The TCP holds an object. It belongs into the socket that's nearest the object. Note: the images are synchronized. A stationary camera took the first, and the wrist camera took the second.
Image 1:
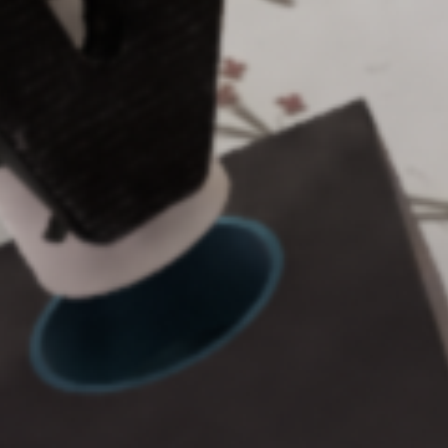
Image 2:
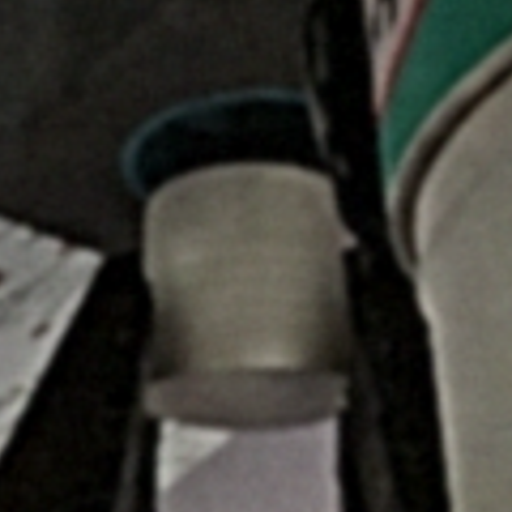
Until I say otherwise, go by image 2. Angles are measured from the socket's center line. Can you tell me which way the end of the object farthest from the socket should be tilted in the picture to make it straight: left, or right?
Right
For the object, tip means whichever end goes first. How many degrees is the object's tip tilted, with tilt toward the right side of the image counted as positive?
4°
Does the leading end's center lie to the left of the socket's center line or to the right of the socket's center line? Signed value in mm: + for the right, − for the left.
0
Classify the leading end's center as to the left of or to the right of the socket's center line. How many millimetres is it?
0 mm
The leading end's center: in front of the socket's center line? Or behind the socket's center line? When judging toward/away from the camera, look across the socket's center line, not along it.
in front
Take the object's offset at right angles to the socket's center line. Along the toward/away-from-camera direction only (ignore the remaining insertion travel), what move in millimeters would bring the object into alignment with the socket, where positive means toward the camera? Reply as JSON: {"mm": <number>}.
{"mm": -2}
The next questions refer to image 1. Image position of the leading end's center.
(133, 229)
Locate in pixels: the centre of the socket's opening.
(154, 301)
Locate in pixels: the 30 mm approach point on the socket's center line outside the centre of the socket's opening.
(15, 33)
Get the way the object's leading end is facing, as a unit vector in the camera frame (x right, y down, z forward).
[0.47, 0.77, 0.44]
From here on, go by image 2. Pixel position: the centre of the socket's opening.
(247, 163)
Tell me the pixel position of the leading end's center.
(249, 213)
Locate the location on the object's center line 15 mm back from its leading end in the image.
(251, 350)
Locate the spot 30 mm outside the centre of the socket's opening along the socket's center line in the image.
(273, 431)
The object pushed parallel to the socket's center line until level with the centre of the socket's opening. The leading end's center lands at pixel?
(244, 154)
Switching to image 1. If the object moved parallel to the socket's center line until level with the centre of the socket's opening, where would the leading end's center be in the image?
(163, 288)
